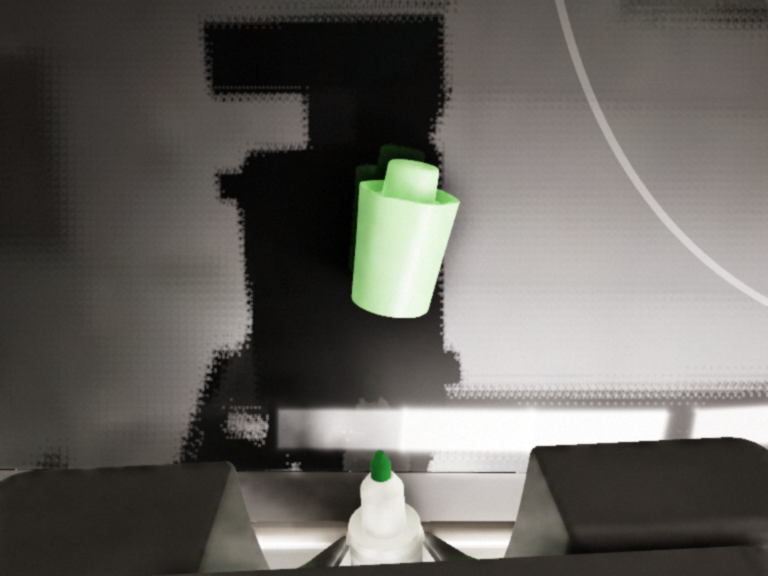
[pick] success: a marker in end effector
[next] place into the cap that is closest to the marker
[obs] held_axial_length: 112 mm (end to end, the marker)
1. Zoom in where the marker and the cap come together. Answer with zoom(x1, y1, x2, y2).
zoom(250, 186, 640, 576)
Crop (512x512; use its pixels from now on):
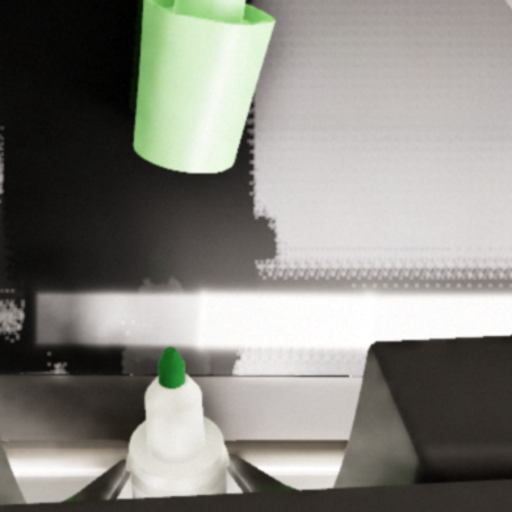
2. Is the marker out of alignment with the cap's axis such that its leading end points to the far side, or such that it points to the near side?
near side
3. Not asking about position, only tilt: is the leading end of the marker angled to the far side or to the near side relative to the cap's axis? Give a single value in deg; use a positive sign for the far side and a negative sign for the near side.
-5
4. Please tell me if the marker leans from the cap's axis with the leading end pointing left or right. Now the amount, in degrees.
left, 12°
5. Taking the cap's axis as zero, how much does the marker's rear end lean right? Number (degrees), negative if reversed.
12
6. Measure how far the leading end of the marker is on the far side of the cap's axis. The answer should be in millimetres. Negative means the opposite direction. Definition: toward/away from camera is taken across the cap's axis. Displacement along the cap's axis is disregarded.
-7
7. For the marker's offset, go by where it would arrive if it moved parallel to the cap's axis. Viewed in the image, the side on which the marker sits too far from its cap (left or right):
Right
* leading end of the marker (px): (170, 349)
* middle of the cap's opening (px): (183, 152)
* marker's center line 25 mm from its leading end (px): (178, 469)
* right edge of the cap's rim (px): (229, 161)
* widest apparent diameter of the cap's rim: 93 px
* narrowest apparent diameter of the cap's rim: 33 px
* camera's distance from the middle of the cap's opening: 13.1 cm
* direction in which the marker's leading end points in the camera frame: [-0.05, -0.92, -0.39]
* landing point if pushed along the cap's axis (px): (202, 172)
